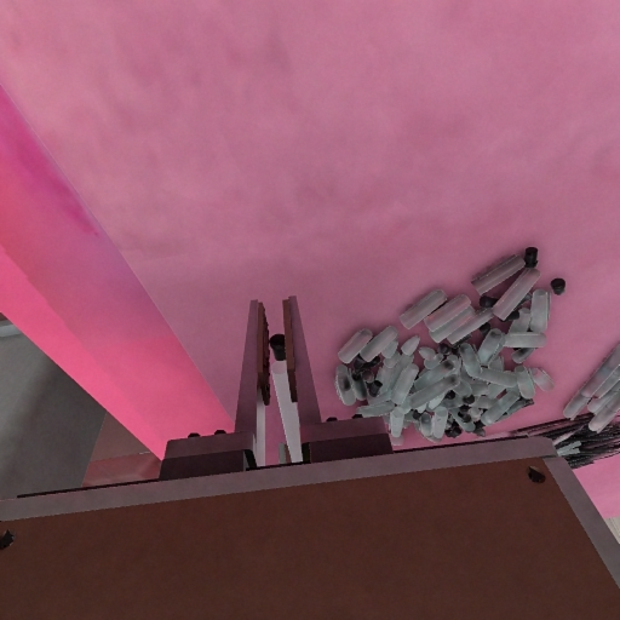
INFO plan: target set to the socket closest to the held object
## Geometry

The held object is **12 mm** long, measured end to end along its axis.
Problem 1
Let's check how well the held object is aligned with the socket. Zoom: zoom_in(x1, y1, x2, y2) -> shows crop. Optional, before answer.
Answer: zoom_in(220, 300, 350, 430)
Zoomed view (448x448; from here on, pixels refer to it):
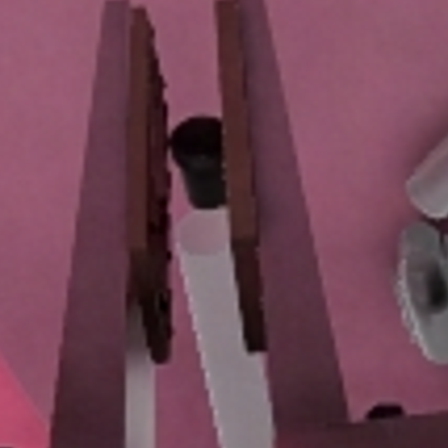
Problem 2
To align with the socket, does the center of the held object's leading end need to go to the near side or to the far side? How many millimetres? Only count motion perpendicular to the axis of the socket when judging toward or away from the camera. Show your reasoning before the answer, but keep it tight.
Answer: Leading end at [210, 192], socket at [206, 230]
Gap along the axis ≈ 10.8 mm
Pushed straight in, it lands at [219, 241]
Its miss has a component of 13.5 px to the near side
Scale that way ≈ 5.11 px/mm
Offset = 13.5 / 5.11 = 2.6 mm
Answer: Far side, 2.6 mm
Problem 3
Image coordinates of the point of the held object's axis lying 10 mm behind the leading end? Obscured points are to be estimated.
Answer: [201, 143]
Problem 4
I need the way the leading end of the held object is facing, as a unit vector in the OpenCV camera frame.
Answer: [0.07, 0.75, 0.66]
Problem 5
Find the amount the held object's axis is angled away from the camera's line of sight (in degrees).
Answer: 43°
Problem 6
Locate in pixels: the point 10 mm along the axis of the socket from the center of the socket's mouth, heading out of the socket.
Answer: [197, 185]
